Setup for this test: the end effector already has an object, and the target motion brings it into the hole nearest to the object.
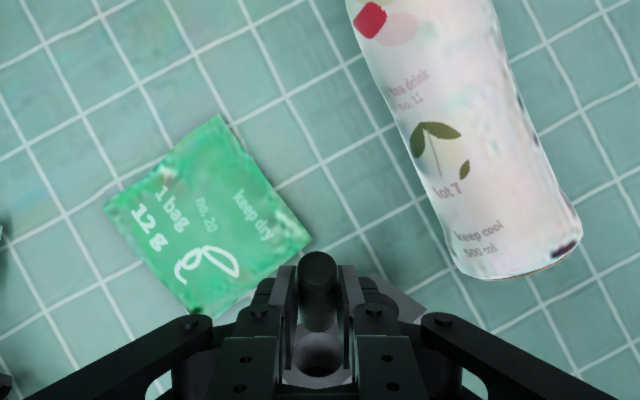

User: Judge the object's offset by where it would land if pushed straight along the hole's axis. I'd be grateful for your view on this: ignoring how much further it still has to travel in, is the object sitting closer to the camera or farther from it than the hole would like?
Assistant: farther
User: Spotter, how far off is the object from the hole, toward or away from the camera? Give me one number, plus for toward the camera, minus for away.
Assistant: -10.1 mm
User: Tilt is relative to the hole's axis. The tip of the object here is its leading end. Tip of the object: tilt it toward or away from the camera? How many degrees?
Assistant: Toward, 19°
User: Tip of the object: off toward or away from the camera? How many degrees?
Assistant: Away, 19°
